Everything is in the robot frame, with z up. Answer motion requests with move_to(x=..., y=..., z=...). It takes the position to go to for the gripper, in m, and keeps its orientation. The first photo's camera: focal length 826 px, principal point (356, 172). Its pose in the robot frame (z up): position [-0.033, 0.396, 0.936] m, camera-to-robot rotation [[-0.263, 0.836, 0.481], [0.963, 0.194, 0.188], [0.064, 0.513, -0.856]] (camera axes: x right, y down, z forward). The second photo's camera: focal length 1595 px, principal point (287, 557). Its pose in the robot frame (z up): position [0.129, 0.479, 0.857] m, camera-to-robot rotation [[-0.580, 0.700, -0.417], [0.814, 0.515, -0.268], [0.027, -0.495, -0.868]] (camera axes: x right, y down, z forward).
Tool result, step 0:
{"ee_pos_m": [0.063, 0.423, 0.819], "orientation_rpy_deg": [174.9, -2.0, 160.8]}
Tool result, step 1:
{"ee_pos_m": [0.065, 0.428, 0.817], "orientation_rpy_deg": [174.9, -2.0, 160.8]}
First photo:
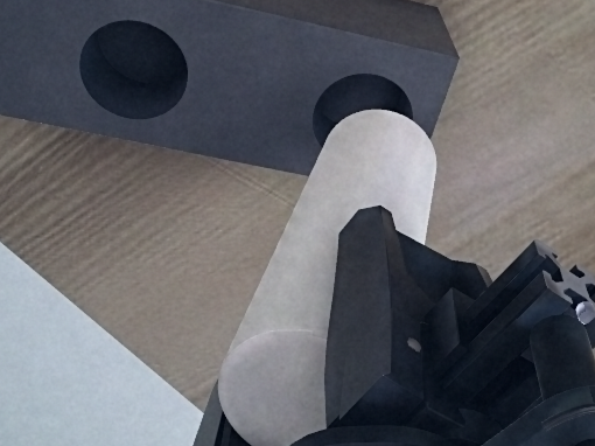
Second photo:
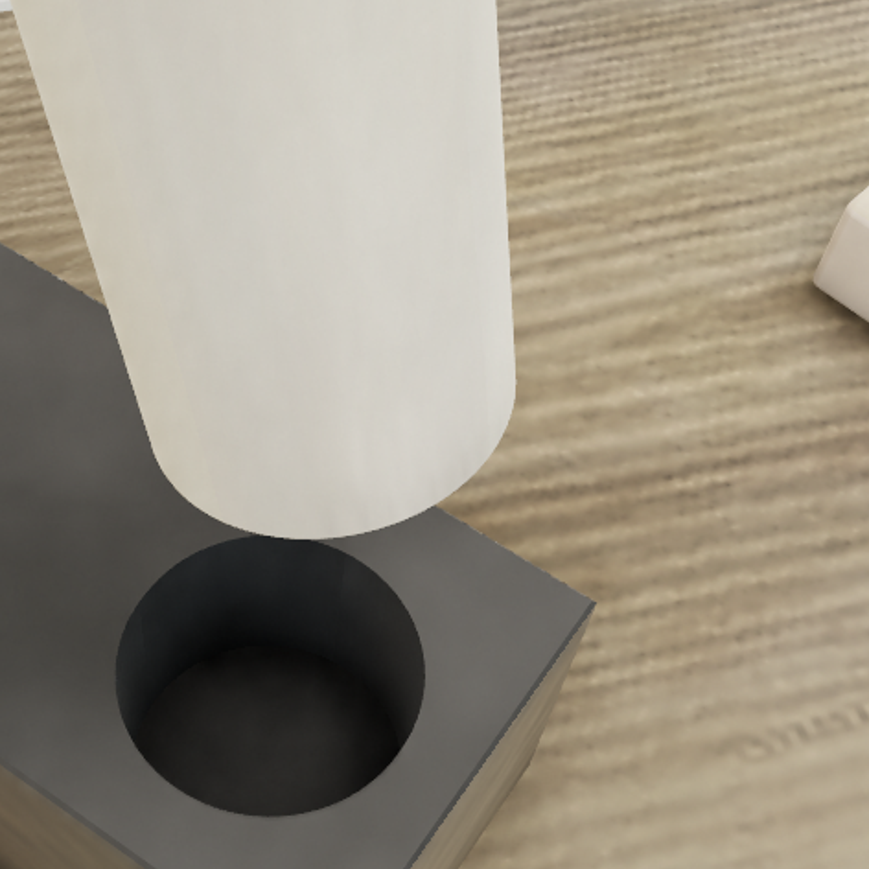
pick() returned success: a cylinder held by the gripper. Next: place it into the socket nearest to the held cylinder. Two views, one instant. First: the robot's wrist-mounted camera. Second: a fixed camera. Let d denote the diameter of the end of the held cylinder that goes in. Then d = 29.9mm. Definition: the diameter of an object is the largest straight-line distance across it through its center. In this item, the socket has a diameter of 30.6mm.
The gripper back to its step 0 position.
move_to(x=0.063, y=0.423, z=0.819)
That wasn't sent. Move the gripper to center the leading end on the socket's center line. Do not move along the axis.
move_to(x=0.072, y=0.428, z=0.817)
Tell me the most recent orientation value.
[174.9, -2.0, 160.8]
